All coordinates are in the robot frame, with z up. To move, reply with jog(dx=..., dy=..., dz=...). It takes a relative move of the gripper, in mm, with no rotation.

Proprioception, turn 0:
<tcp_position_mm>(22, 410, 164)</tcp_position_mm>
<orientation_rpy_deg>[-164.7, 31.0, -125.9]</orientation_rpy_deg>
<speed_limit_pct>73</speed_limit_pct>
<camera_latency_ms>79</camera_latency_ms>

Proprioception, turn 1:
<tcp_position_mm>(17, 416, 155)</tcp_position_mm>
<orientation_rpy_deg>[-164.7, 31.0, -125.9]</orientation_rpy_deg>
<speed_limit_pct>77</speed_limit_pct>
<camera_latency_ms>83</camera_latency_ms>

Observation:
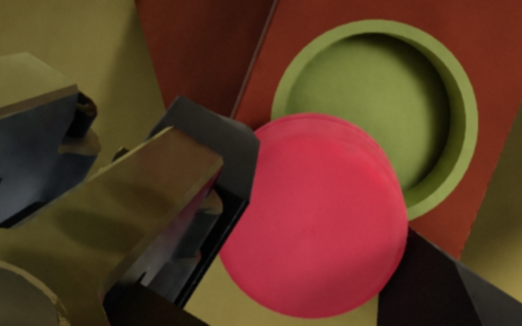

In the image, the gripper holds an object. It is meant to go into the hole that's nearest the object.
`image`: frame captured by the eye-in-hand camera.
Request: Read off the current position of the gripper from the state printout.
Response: (17, 416, 155)
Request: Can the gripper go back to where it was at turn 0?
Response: jog(dx=5, dy=-6, dz=9)
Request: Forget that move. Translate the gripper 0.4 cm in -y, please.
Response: jog(dx=0, dy=-4, dz=0)
